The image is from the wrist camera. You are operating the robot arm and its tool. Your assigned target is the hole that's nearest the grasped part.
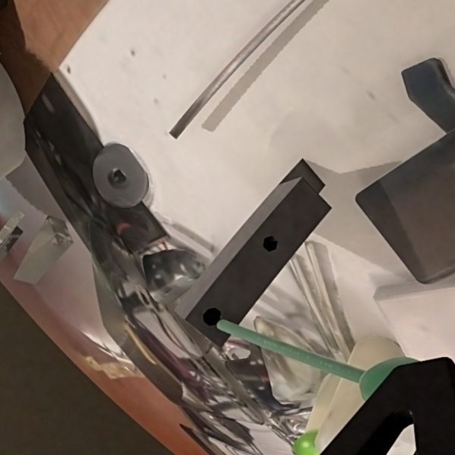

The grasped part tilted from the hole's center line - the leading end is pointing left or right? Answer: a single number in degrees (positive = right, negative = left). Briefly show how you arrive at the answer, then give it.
Leading end at (221, 324)
50 mm back along its center line: (262, 341)
If it were straight, that would be at (250, 342)
The difference has a component of 13.0 px right
At about 2.33 px/mm, that's 13.0 / 2.33 = 5.6 mm
Its rear end leans asin(5.6 / 50) = 6° that way, so its leading end points left
Answer: -6
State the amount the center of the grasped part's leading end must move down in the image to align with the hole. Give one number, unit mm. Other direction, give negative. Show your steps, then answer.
Leading end at (221, 324), hole at (212, 316)
Gap along the axis ≈ 14.3 mm
Pushed straight in, it lands at (215, 320)
Its miss has a component of 3.8 px down in the image
Scale that way ≈ 1.88 px/mm
Offset = 3.8 / 1.88 = 2.0 mm
Answer: -2.0
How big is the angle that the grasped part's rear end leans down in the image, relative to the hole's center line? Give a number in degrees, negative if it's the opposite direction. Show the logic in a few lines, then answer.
Leading end at (221, 324)
50 mm back along its center line: (262, 341)
If it were straight, that would be at (250, 342)
The difference has a component of 0.0 px down in the image
At about 2.42 px/mm, that's 0.0 / 2.42 = 0.0 mm
Its rear end leans asin(0.0 / 50) = 0° that way
Answer: 0
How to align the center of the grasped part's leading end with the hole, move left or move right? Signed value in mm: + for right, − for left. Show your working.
Leading end at (221, 324), hole at (212, 316)
Gap along the axis ≈ 14.3 mm
Pushed straight in, it lands at (215, 320)
Its miss has a component of 2.8 px right
Scale that way ≈ 1.82 px/mm
Offset = 2.8 / 1.82 = 1.5 mm
Answer: -1.5
